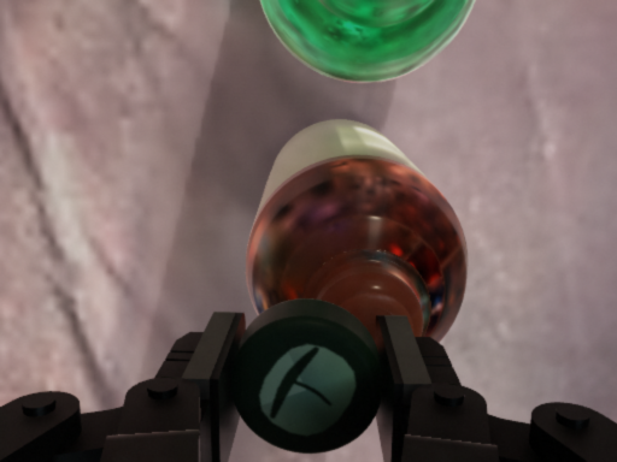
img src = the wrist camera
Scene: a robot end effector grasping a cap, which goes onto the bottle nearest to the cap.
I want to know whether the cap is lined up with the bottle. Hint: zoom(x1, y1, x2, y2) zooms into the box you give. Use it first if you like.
zoom(110, 152, 420, 462)
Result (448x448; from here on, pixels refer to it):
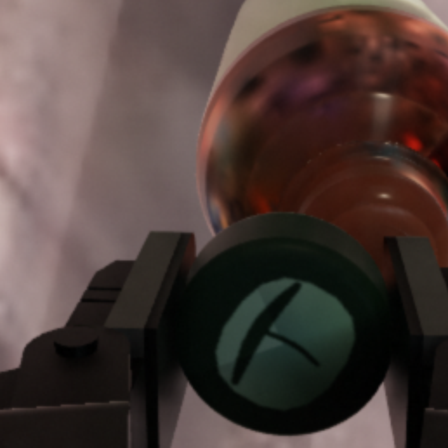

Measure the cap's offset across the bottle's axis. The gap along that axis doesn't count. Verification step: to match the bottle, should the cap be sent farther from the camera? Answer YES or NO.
NO

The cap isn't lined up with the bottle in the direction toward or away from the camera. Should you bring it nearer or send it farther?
Nearer

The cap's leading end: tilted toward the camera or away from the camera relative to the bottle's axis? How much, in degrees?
away, 4°

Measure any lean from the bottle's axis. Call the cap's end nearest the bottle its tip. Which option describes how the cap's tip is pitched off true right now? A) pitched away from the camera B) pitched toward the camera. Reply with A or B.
A
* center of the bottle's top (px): [375, 264]
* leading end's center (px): [287, 301]
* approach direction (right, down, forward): [0.01, -0.26, 0.96]
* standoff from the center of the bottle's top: 7.2 mm
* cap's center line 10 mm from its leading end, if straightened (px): [286, 333]
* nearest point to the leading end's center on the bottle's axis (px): [379, 283]
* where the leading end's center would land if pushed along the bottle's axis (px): [288, 281]
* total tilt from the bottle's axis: 4°
